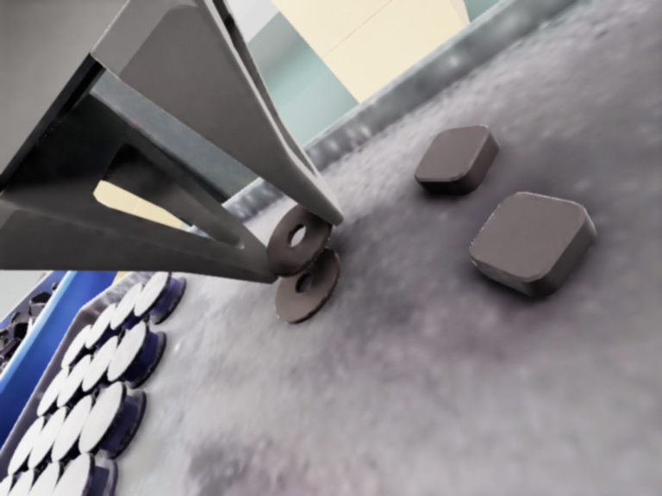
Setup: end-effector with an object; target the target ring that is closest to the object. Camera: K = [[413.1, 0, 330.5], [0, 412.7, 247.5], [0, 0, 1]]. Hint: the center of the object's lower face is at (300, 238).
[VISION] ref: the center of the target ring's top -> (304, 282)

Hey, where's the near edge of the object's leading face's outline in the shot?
(322, 252)
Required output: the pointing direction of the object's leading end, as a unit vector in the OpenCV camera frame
[0.64, 0.47, 0.60]
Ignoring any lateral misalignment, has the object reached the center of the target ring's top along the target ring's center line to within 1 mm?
No
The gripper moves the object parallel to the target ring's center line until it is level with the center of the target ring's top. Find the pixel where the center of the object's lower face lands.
(320, 254)
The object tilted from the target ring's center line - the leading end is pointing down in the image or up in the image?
Up
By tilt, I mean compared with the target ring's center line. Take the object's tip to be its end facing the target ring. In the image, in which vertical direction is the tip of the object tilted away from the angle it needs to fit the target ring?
Up
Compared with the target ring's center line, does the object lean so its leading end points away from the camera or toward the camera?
Away
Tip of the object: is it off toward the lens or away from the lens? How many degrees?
Away from the lens, 5°
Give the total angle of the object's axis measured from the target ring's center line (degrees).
5 deg
